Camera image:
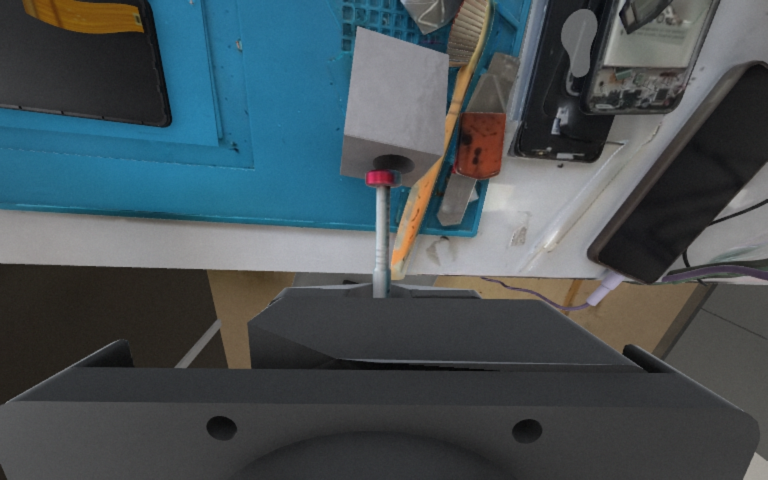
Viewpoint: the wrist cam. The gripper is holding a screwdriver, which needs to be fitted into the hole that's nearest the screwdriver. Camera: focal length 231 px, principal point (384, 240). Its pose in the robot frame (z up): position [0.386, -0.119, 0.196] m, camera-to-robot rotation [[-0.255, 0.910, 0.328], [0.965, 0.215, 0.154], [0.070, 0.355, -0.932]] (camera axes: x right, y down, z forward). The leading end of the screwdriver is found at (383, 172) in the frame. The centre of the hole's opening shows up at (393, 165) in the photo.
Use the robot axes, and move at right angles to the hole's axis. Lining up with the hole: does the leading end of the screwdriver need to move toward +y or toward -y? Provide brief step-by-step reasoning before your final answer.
Move to the right ≈ 4.9 mm, along [-0.17, 0.98, 0.09]
Move away from the viewer ≈ -1.7 mm, along [0.46, 0.16, -0.87]
y: 4.9 × 0.98 + -1.7 × 0.16 = 4.5 mm
Final answer: +y

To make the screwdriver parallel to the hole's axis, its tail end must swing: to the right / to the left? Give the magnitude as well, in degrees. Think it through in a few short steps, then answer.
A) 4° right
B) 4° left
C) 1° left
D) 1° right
Leading end at (383, 172)
50 mm back along its center line: (382, 263)
If it were straight, that would be at (374, 264)
The difference has a component of 7.0 px to the right
At about 1.86 px/mm, that's 7.0 / 1.86 = 3.8 mm
Its tail end leans asin(3.8 / 50) = 4° that way, so its leading end points to the left
Final answer: B

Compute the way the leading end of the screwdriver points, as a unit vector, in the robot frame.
[-0.94, -0.21, -0.27]

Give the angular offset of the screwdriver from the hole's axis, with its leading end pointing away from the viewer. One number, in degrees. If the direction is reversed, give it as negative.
-13

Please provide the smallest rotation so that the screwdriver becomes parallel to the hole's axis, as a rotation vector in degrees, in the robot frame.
[4, -12, -5]

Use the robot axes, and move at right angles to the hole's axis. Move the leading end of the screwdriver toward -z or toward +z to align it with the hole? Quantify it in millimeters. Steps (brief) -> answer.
Move to the right ≈ 4.9 mm, along [-0.17, 0.98, 0.09]
Move away from the viewer ≈ -1.7 mm, along [0.46, 0.16, -0.87]
z: 4.9 × 0.09 + -1.7 × -0.87 = 1.9 mm
Final answer: 1.9 mm +z

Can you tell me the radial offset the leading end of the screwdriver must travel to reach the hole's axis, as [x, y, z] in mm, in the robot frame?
[-1.6, 4.6, 2.0]

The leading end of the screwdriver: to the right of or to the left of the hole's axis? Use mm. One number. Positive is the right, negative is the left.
-4.9

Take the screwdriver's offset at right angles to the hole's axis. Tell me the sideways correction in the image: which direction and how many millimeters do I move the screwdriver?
Right, 4.9 mm
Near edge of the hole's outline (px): (395, 154)
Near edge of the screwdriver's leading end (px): (384, 168)
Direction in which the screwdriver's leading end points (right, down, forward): [0.02, -1.00, -0.09]
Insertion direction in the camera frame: [0.09, -0.99, 0.14]
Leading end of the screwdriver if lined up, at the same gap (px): (392, 172)
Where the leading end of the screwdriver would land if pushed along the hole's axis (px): (384, 166)
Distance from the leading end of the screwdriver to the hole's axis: 5.2 mm
